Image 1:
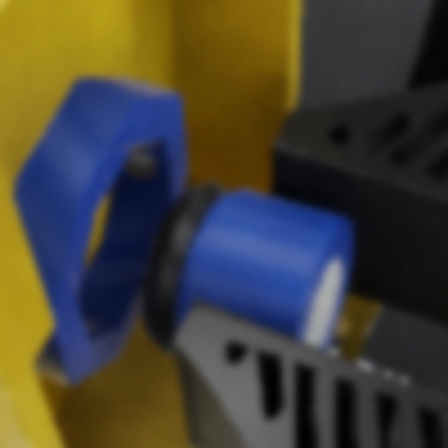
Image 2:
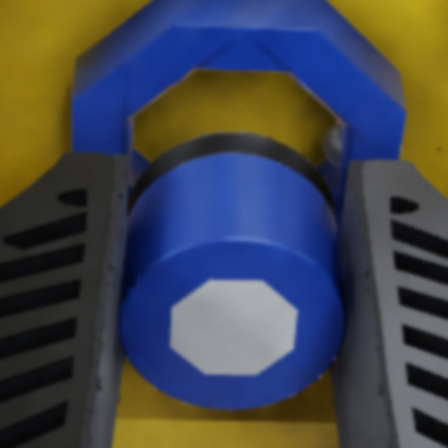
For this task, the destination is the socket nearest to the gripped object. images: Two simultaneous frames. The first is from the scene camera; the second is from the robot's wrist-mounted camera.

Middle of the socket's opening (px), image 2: [235, 162]
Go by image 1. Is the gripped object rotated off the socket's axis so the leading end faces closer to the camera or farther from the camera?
Farther
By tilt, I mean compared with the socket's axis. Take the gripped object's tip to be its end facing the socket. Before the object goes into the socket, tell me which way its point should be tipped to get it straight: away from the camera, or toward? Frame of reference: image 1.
Toward
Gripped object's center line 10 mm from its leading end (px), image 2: [231, 265]
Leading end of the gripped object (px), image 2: [230, 205]
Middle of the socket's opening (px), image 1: [127, 241]
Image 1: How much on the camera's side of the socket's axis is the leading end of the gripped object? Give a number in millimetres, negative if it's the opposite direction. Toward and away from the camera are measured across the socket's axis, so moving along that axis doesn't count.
0.0
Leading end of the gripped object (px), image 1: [175, 263]
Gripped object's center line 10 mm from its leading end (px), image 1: [250, 286]
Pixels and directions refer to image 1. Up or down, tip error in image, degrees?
Down 2.0°
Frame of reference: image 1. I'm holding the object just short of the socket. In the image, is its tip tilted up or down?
Down
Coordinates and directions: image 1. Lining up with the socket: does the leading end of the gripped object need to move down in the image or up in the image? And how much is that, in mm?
0.7 mm up
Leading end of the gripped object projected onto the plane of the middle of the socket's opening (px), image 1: [125, 246]
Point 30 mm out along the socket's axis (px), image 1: [355, 318]
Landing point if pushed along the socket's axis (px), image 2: [229, 164]
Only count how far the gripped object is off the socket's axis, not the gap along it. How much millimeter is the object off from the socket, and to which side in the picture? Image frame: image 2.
0.7 mm to the left
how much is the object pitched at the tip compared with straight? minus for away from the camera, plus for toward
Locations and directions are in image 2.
-4.3°
